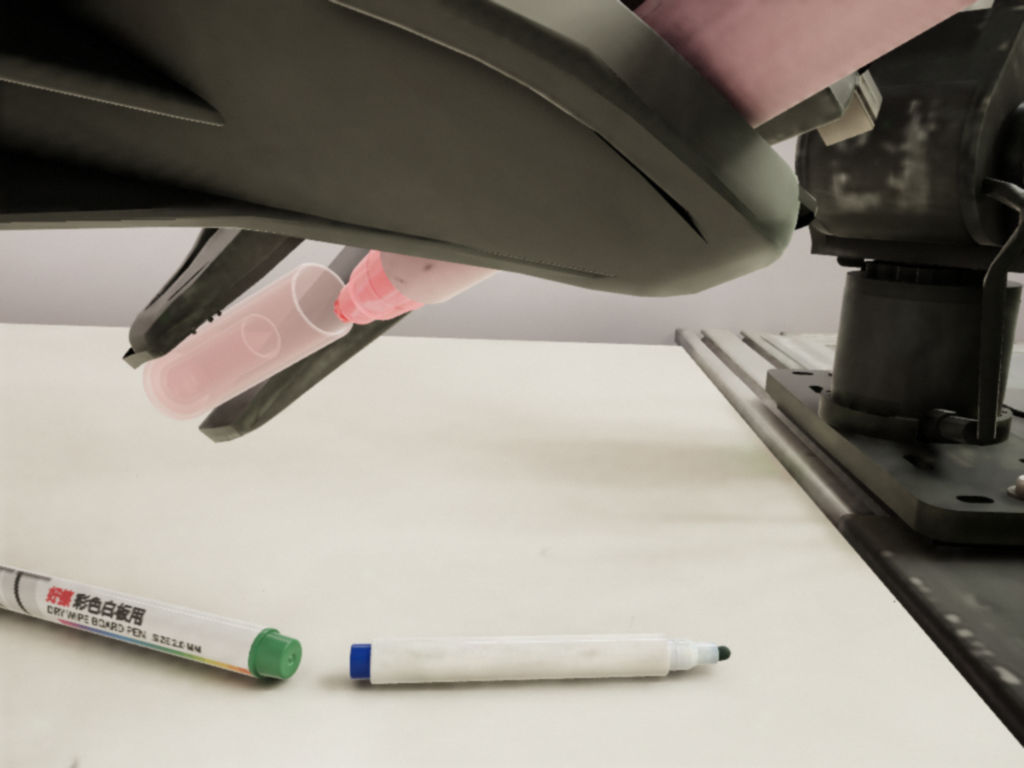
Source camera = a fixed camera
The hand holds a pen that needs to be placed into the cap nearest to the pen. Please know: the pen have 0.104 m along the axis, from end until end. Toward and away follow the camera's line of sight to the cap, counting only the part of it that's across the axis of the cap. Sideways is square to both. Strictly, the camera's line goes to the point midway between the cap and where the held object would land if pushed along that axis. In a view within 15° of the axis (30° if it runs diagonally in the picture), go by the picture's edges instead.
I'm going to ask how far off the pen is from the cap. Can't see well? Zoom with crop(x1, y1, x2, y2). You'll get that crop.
crop(230, 160, 570, 500)
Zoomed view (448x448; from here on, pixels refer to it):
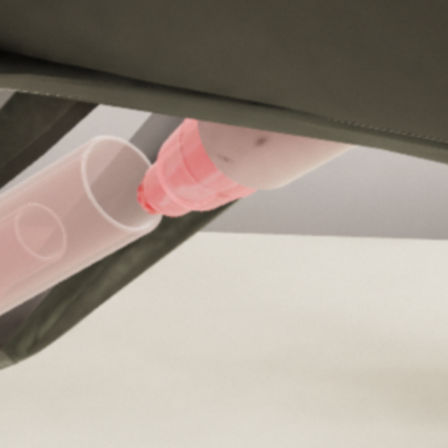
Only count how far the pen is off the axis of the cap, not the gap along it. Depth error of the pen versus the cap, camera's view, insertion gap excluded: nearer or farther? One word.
nearer
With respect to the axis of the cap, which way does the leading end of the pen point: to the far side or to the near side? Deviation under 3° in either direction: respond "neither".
far side
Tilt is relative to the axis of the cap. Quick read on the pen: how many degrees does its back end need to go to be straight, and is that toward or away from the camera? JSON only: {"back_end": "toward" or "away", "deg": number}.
{"back_end": "away", "deg": 23}
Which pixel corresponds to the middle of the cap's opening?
[123, 184]
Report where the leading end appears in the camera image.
[147, 201]
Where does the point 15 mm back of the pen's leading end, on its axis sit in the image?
[202, 162]
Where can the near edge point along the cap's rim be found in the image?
[95, 199]
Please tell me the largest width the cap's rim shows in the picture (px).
94 px
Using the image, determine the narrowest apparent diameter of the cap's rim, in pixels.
62 px
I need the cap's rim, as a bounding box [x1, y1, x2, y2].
[86, 141, 159, 227]
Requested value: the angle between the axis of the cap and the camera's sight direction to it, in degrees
48°
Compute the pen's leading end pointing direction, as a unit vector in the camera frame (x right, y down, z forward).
[-0.52, 0.19, 0.84]
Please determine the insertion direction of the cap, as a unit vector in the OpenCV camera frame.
[-0.77, 0.32, 0.55]
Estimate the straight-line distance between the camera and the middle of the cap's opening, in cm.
14.0 cm
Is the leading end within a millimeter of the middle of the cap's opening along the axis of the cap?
no
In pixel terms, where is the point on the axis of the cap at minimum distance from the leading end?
[172, 156]
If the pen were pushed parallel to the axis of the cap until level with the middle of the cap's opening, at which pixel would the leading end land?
[97, 229]
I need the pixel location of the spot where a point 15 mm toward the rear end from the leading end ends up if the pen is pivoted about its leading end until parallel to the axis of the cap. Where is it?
[245, 146]
